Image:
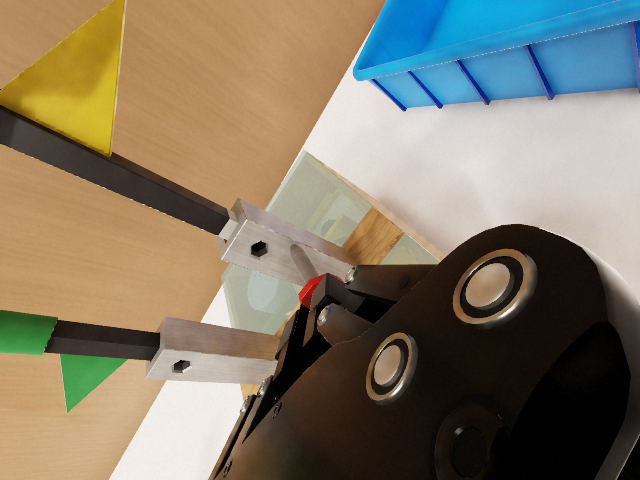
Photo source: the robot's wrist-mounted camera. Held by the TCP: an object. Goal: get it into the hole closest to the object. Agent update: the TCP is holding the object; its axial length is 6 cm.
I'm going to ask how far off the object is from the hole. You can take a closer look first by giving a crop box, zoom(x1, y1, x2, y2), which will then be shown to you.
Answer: zoom(200, 200, 340, 340)
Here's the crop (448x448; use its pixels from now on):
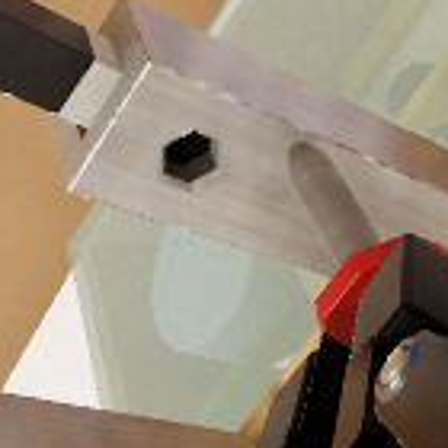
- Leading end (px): (299, 150)
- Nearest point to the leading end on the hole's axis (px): (195, 168)
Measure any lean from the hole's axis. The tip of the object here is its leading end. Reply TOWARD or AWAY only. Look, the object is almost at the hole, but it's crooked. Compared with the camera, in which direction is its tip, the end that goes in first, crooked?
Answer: TOWARD
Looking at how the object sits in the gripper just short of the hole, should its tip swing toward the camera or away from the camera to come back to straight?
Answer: Its tip should swing 3.5° away from the camera.
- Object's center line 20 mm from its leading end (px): (359, 250)
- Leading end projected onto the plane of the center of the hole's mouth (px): (294, 142)
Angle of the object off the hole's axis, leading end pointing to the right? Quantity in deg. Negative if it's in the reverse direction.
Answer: -0.7
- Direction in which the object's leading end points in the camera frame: [-0.41, -0.56, 0.72]
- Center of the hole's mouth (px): (192, 160)
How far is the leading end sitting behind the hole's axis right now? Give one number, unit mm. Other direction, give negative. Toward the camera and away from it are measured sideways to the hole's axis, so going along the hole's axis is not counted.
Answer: 4.8
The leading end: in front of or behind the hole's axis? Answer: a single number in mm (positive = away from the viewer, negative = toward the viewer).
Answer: 4.8
